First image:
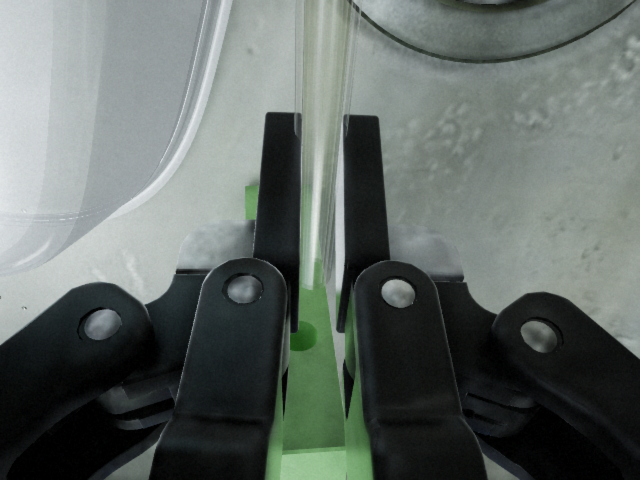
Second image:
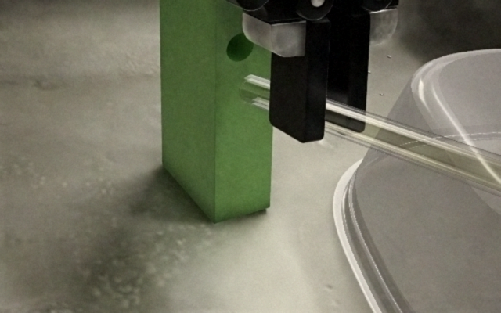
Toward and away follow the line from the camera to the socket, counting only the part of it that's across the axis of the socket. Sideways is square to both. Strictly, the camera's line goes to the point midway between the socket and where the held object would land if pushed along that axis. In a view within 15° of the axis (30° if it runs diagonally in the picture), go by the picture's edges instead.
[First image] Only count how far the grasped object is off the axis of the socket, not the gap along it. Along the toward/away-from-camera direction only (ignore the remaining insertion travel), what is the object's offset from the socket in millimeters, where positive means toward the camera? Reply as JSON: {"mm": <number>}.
{"mm": -8.0}
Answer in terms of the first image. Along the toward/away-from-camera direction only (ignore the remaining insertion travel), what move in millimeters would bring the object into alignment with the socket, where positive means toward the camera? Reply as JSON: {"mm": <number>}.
{"mm": 8.0}
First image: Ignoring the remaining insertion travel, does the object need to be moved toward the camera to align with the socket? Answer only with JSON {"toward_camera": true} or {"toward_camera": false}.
{"toward_camera": true}
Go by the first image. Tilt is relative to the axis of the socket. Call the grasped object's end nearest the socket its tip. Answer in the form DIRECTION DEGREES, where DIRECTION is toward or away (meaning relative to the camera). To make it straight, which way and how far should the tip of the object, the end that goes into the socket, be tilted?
toward 15.5
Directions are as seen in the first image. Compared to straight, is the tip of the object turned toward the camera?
No
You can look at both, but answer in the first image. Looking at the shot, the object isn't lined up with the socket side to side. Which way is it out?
Right
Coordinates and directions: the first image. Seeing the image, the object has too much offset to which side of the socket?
The right
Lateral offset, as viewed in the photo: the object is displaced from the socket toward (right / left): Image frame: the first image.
Right
